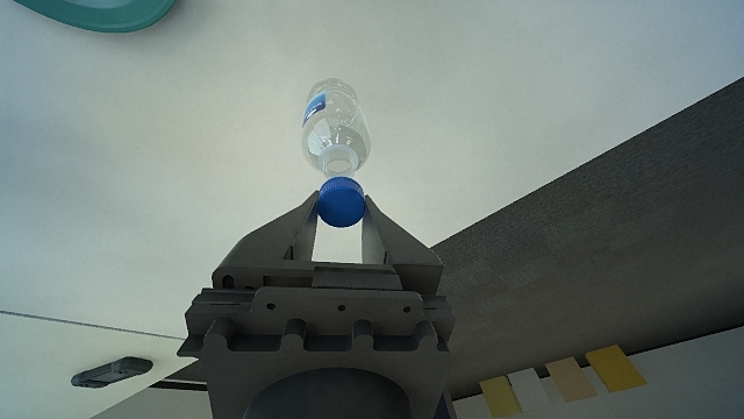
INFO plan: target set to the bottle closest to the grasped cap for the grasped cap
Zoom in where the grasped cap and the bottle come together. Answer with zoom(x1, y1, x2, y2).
zoom(280, 110, 400, 230)
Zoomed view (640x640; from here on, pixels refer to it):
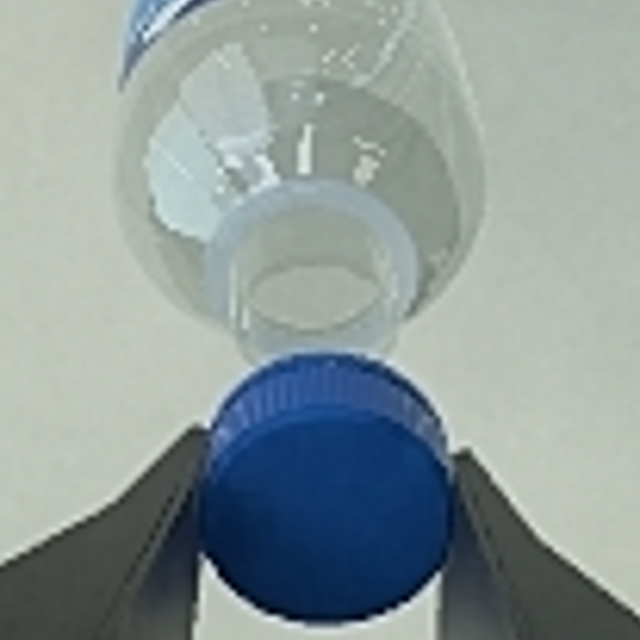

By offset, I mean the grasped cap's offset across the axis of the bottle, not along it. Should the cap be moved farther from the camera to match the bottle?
Yes

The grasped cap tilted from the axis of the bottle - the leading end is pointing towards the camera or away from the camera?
away

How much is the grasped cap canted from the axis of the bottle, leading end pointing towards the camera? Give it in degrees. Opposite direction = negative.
-12
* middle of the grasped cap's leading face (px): [328, 462]
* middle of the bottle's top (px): [317, 325]
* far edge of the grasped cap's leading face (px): [336, 563]
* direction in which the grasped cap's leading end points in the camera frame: [-0.11, -0.53, 0.84]
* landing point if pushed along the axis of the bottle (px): [315, 313]
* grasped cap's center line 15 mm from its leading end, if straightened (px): [335, 547]
